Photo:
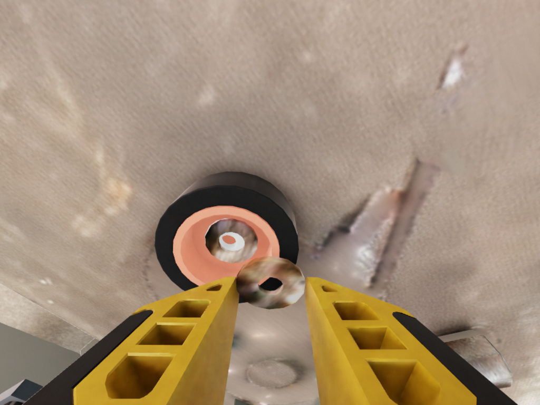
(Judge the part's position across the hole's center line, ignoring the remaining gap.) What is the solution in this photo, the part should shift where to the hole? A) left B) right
A
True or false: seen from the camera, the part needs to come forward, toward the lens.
True
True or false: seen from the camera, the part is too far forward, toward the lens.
False
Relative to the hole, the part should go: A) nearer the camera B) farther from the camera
A
